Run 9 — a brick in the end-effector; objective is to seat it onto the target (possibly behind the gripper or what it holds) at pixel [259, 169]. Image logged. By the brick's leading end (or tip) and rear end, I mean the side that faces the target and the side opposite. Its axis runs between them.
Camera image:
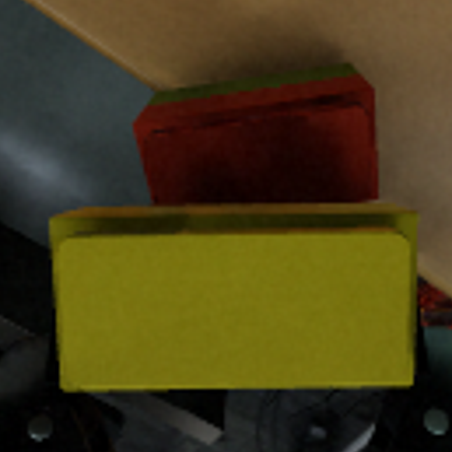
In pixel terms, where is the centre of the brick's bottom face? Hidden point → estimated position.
(238, 279)
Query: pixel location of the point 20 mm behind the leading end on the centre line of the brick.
(235, 305)
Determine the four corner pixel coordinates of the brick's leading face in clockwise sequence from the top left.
(83, 206), (391, 202), (388, 349), (92, 353)
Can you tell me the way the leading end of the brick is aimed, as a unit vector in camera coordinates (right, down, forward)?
[0.00, -0.15, 0.99]
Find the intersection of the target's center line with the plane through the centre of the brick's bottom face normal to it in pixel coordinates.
(261, 234)
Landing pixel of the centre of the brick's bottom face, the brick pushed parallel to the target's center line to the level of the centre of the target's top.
(242, 206)
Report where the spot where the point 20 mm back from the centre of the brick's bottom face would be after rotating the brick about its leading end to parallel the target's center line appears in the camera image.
(235, 339)
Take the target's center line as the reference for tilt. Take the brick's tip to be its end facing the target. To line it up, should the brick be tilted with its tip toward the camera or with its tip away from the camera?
Tilt it 19° with its tip toward the camera.
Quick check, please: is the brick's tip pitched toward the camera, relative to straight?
No
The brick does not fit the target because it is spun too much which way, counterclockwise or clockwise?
clockwise
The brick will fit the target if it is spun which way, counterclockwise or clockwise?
counterclockwise
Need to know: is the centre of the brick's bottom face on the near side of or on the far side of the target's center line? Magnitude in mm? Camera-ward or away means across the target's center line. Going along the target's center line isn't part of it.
Far side, 10.8 mm
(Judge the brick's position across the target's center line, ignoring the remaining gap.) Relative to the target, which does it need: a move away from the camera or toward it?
toward
